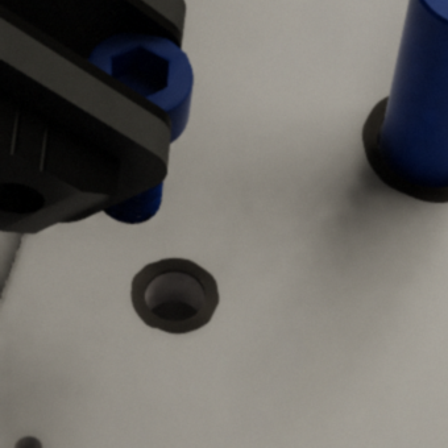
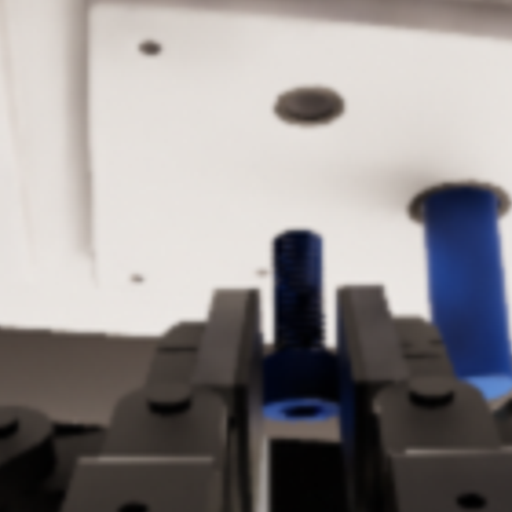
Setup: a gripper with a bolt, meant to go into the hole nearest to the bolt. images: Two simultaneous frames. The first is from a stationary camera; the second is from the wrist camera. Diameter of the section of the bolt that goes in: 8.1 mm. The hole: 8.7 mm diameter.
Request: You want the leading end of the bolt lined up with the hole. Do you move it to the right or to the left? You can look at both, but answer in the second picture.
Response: Right
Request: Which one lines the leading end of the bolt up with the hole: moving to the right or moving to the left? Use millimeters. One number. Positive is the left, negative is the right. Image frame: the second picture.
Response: -2.4
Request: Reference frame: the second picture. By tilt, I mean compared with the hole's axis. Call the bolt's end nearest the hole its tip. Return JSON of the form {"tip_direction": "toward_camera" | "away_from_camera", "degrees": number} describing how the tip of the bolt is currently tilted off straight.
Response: {"tip_direction": "toward_camera", "degrees": 2.5}
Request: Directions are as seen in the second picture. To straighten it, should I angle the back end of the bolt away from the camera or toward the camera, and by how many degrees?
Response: Toward the camera, 2.5 degrees
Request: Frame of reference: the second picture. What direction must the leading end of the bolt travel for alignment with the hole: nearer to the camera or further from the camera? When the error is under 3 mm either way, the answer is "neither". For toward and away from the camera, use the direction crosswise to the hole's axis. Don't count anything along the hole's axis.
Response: Further
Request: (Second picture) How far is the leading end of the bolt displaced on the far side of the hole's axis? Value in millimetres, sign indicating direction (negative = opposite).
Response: -6.1
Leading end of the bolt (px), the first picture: (130, 200)
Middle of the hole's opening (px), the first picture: (175, 295)
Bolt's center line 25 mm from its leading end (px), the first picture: (138, 89)
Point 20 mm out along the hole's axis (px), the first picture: (177, 225)
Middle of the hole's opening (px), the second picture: (309, 107)
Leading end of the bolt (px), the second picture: (297, 238)
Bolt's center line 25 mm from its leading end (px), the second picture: (301, 390)
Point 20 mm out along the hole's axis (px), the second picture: (311, 205)
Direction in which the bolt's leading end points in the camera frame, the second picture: [-0.01, -0.90, 0.44]
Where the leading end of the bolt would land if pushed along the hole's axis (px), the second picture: (295, 87)
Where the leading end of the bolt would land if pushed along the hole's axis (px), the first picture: (131, 306)
